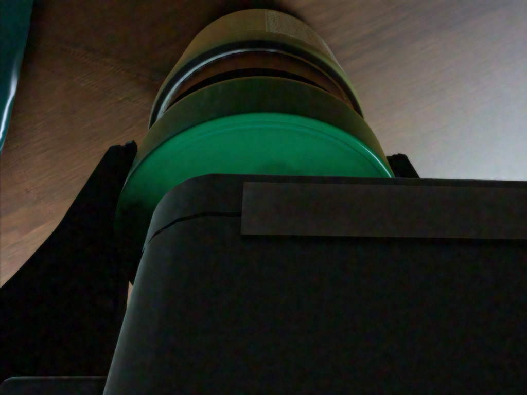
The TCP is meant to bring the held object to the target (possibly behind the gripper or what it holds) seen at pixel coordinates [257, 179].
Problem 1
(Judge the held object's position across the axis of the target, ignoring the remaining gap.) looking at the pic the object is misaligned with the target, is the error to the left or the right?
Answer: to the right
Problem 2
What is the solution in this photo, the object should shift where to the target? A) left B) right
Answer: A
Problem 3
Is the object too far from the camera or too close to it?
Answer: Too far from the camera, by 3.4 mm.
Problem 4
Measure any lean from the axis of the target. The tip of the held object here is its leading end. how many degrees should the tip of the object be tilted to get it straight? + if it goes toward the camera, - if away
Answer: -6°
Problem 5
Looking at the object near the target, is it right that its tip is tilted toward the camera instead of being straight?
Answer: Yes
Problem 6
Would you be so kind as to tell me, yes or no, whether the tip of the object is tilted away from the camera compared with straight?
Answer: No
